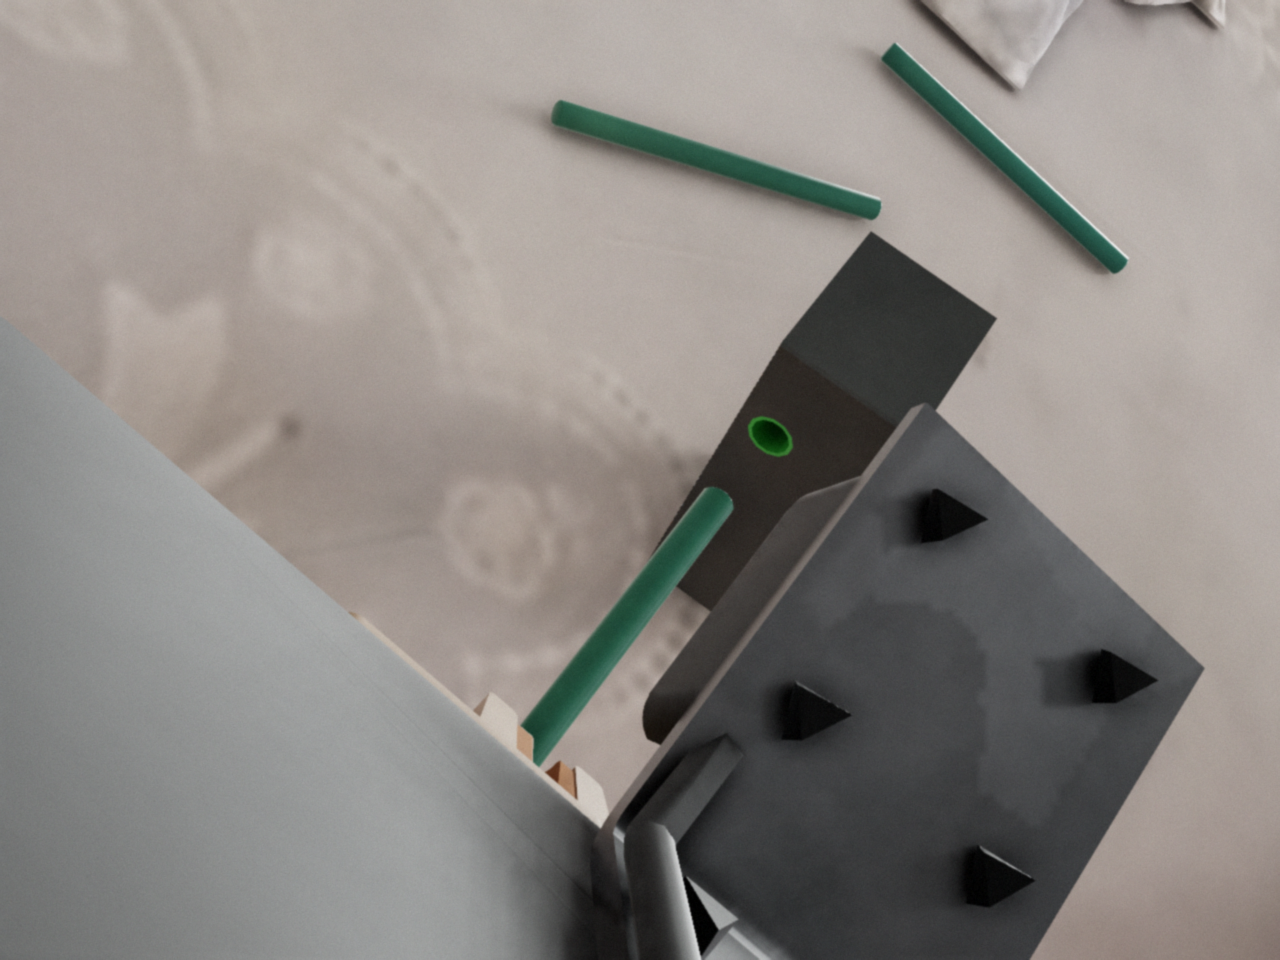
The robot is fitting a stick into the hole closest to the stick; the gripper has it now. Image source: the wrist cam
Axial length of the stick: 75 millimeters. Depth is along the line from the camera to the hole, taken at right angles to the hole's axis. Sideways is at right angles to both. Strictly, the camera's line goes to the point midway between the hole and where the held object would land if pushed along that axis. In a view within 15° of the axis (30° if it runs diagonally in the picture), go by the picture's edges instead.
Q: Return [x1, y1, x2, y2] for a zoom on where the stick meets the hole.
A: [600, 380, 880, 660]
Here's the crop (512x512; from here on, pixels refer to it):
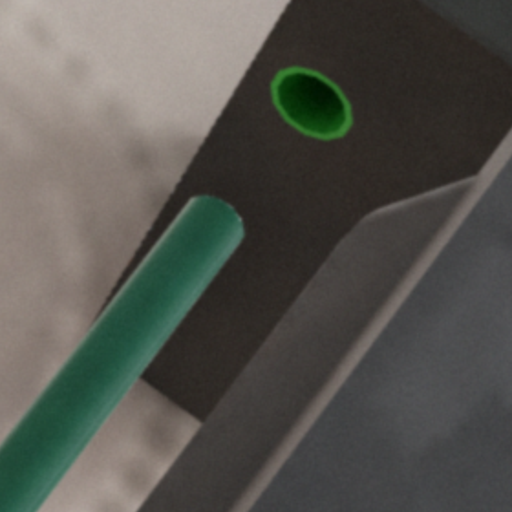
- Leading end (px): (217, 217)
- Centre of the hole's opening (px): (311, 103)
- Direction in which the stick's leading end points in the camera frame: [0.52, -0.63, 0.58]
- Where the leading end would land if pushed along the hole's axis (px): (319, 84)
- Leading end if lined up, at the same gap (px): (210, 235)
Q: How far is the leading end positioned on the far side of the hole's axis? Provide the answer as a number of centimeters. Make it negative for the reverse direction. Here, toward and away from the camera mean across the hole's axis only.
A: -0.24
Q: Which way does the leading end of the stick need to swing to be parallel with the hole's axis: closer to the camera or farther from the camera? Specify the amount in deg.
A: Farther, 1 deg
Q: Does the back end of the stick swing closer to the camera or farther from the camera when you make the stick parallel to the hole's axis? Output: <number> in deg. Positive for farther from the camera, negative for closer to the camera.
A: -1
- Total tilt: 1 deg
